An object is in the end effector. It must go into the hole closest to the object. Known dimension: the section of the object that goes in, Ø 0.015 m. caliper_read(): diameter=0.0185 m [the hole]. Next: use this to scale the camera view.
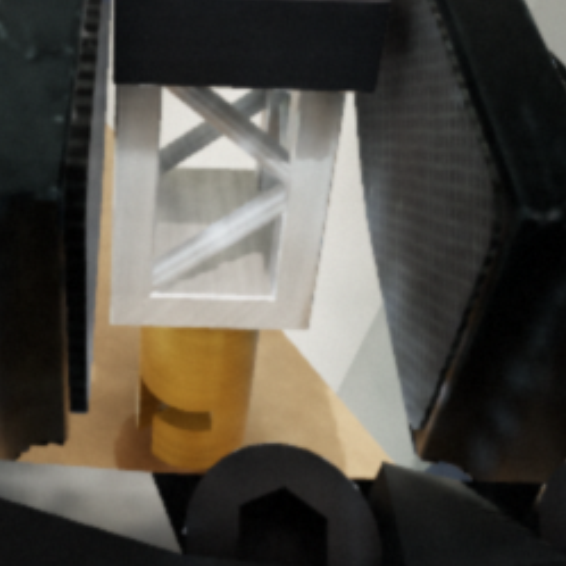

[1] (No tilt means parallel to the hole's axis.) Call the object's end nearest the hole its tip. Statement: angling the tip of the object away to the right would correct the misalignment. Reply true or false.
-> false

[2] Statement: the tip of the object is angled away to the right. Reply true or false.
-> true

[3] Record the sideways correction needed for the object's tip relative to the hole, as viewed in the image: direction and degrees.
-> Left, 11°

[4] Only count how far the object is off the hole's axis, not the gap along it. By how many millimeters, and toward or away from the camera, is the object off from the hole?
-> 2.1 mm away from the camera.

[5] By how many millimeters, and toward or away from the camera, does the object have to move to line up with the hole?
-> 2.1 mm toward the camera.

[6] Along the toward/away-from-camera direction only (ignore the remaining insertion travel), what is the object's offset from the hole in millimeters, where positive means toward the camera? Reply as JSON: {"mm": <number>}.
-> {"mm": -2.1}

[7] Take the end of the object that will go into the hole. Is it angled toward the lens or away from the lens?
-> Away from the lens

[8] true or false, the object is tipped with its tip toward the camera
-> false
